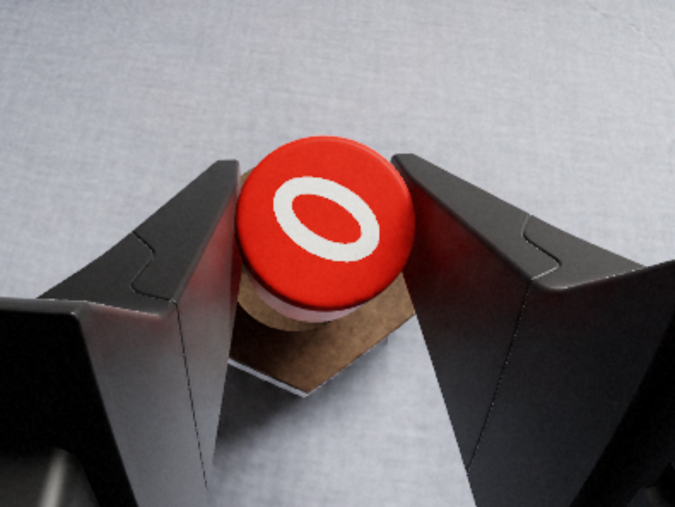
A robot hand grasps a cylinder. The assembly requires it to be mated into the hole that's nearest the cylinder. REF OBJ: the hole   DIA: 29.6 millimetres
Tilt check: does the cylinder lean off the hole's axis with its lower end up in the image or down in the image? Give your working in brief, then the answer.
Lower end at (315, 252)
20 mm back along its center line: (322, 231)
If it were straight, that would be at (321, 219)
The difference has a component of 11.6 px down in the image
At about 5.61 px/mm, that's 11.6 / 5.61 = 2.1 mm
Its upper end leans asin(2.1 / 20) = 6° that way, so its lower end points up in the image
Final answer: up
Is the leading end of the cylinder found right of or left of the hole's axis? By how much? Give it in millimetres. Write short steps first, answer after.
Lower end at (315, 252), hole at (295, 264)
Gap along the axis ≈ 11.3 mm
Pushed straight in, it lands at (312, 266)
Its miss has a component of 16.8 px right
Scale that way ≈ 4.6 px/mm
Offset = 16.8 / 4.6 = 3.7 mm
Final answer: right, 3.7 mm
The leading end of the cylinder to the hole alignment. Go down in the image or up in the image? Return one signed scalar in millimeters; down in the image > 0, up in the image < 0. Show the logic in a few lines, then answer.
Lower end at (315, 252), hole at (295, 264)
Gap along the axis ≈ 11.3 mm
Pushed straight in, it lands at (312, 266)
Its miss has a component of 2.5 px down in the image
Scale that way ≈ 4.4 px/mm
Offset = 2.5 / 4.4 = 0.6 mm
Final answer: -0.6
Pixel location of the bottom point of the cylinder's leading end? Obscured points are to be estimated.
(316, 322)
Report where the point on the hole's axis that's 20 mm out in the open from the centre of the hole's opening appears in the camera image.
(298, 236)
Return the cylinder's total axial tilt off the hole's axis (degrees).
6°
